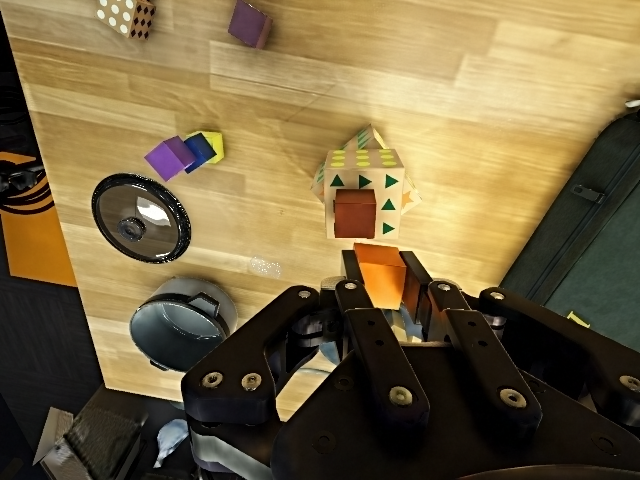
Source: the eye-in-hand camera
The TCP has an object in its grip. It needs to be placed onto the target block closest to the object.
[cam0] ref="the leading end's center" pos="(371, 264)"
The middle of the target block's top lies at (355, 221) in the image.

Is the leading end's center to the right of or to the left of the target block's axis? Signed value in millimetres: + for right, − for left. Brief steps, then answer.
Leading end at (371, 264), target block at (355, 221)
Gap along the axis ≈ 24.9 mm
Pushed straight on, it lands at (369, 243)
Its miss has a component of 13.3 px right
Scale that way ≈ 1.58 px/mm
Offset = 13.3 / 1.58 = 8.4 mm
Final answer: +8.4
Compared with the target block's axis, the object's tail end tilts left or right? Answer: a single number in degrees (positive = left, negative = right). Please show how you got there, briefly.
Leading end at (371, 264)
20 mm back along its center line: (377, 281)
If it were straight, that would be at (373, 285)
The difference has a component of 4.3 px right
At about 1.94 px/mm, that's 4.3 / 1.94 = 2.2 mm
Its tail end leans asin(2.2 / 20) = 6° that way, so its leading end points left
Final answer: -6
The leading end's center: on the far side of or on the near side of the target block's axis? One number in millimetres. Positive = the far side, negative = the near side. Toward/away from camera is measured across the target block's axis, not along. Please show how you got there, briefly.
Leading end at (371, 264), target block at (355, 221)
Gap along the axis ≈ 24.9 mm
Pushed straight on, it lands at (369, 243)
Its miss has a component of 22.6 px to the far side
Scale that way ≈ 1.38 px/mm
Offset = 22.6 / 1.38 = 16.4 mm
Final answer: +16.4
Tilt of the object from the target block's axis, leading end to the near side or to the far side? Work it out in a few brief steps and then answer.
Leading end at (371, 264)
20 mm back along its center line: (377, 281)
If it were straight, that would be at (373, 285)
The difference has a component of 3.5 px to the near side
At about 1.54 px/mm, that's 3.5 / 1.54 = 2.3 mm
Its tail end leans asin(2.3 / 20) = 7° that way, so its leading end points to the far side
Final answer: far side
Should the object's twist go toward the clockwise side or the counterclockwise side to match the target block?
counterclockwise
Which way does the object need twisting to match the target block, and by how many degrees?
Counterclockwise, 9°
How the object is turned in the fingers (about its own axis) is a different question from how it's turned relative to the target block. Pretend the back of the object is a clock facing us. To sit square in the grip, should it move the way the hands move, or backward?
It should move backward, 6°.
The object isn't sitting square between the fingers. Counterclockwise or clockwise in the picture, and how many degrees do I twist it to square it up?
Counterclockwise, 6°
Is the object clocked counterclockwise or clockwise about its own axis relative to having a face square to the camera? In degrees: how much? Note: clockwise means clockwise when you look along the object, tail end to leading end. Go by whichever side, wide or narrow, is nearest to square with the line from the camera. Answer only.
clockwise, 28 degrees
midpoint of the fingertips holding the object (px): (375, 266)
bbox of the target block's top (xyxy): [334, 202, 376, 239]
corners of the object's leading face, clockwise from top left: (353, 242), (397, 246), (388, 285), (346, 281)
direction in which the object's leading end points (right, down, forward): [-0.01, -0.38, 0.93]
